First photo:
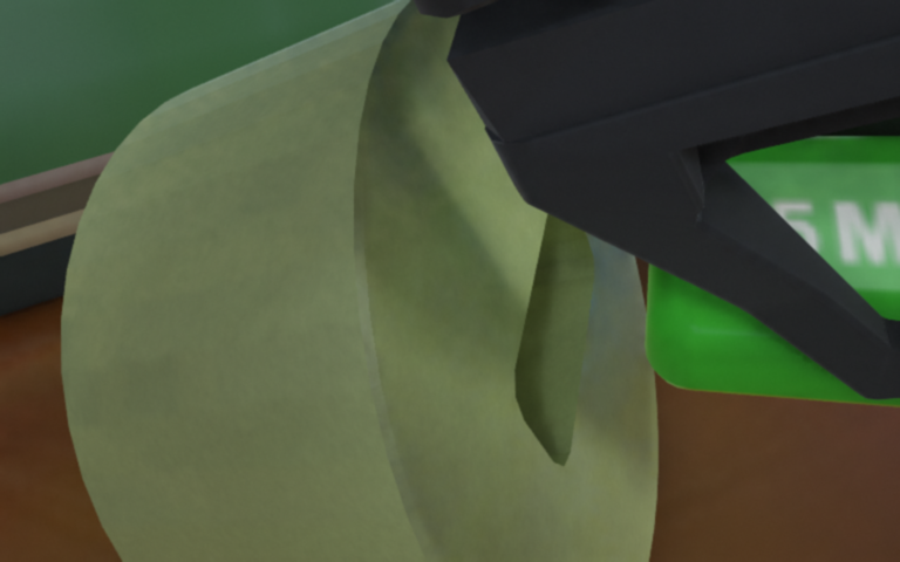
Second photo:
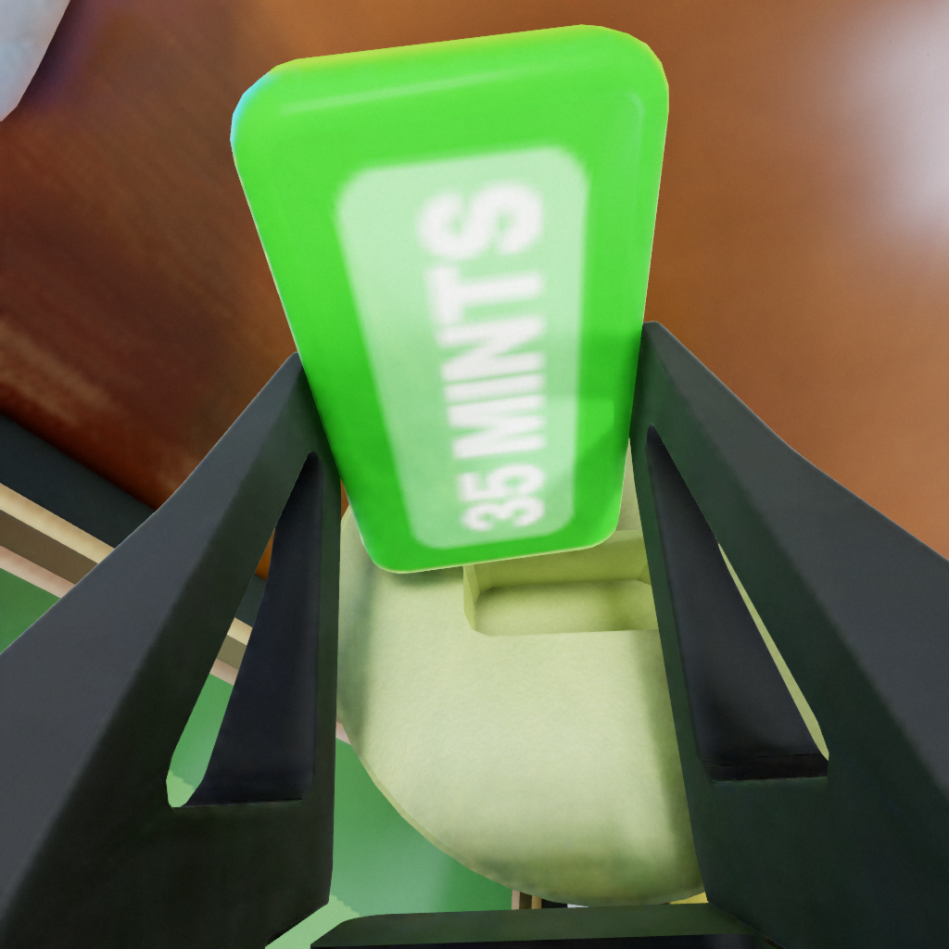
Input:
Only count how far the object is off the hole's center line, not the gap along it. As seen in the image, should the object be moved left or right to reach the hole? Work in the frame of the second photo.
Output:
Right

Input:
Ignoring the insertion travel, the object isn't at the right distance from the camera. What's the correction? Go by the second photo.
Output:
Bring it closer to the camera.

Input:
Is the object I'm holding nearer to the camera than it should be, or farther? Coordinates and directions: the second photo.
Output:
It's farther than it should be.

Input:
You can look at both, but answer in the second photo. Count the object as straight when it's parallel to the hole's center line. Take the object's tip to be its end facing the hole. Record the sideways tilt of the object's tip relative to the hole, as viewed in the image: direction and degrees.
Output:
Right, 4°

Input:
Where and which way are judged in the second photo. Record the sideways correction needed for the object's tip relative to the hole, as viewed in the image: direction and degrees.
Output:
Left, 4°

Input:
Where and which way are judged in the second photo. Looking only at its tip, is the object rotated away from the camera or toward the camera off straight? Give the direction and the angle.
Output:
Toward the camera, 19°

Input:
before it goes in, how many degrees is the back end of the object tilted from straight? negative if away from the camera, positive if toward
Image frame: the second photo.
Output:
-19°

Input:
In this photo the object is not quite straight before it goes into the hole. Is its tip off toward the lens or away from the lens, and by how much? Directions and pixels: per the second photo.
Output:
Toward the lens, 19°

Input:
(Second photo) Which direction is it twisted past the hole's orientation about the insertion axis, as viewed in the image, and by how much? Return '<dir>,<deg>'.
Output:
counterclockwise,6
